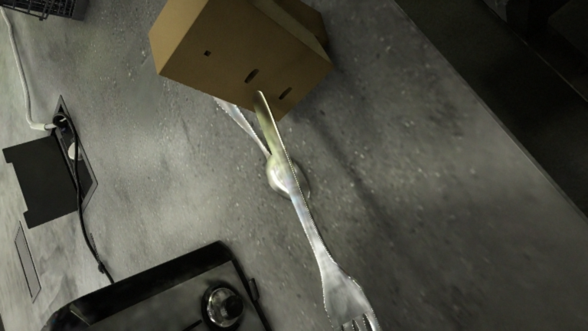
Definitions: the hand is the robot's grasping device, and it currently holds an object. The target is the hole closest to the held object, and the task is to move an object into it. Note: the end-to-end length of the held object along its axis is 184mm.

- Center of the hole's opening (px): [251, 76]
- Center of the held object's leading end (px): [255, 93]
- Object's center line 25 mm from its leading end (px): [265, 116]
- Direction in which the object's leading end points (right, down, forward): [-0.33, -0.74, 0.58]
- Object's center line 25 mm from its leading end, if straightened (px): [267, 120]
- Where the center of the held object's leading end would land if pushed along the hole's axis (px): [251, 85]
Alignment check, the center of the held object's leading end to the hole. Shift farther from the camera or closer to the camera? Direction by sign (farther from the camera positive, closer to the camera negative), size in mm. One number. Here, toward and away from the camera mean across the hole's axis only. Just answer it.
-7.9
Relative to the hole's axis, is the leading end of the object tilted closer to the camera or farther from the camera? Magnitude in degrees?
7 degrees farther
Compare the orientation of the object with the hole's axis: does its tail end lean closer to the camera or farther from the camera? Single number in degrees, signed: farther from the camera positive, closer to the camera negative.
-7
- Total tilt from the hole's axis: 7 degrees
